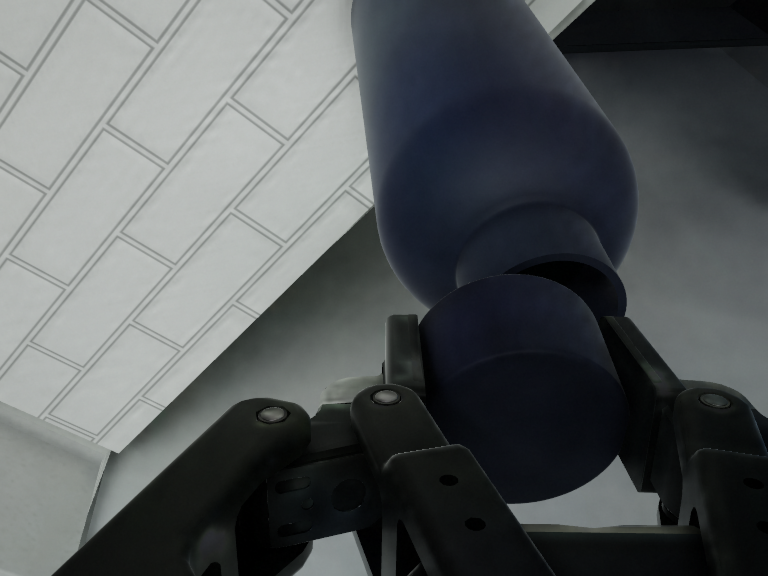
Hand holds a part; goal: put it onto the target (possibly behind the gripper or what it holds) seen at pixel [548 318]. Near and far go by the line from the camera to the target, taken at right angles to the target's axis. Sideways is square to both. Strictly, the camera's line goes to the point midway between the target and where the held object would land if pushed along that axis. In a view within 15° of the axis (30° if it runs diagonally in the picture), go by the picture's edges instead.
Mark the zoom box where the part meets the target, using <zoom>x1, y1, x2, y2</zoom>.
<zoom>318, 126, 768, 576</zoom>
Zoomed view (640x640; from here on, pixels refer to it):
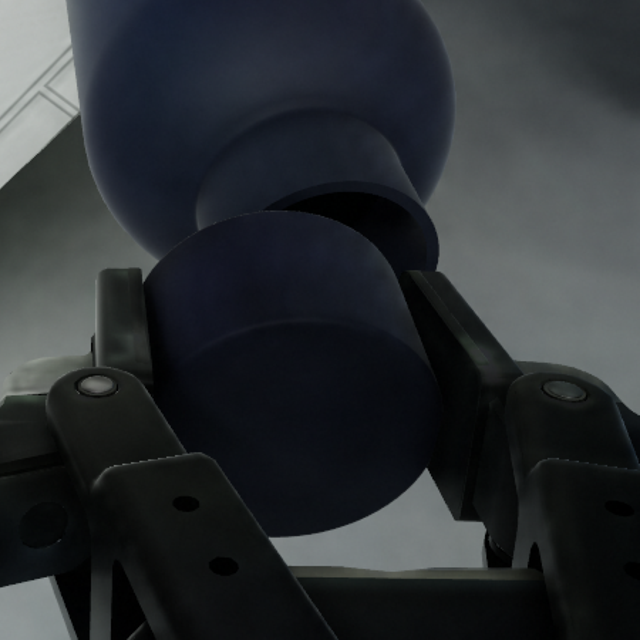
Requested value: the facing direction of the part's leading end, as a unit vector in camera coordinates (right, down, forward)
[0.00, -0.56, 0.83]
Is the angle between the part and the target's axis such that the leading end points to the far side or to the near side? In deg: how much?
Far side, 5 degrees
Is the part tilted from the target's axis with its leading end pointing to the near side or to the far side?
Far side
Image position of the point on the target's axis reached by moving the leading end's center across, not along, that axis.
[339, 301]
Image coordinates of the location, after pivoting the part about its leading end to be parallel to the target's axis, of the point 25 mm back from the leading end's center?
[301, 440]
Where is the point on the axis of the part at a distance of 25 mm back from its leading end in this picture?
[288, 432]
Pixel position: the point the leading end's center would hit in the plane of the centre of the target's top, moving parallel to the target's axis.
[256, 291]
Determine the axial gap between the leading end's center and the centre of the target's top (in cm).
0.70 cm
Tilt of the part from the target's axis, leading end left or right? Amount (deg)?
Right, 3 degrees
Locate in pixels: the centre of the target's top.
[327, 273]
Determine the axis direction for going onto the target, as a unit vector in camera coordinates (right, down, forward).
[-0.08, -0.61, 0.79]
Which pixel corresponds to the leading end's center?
[264, 320]
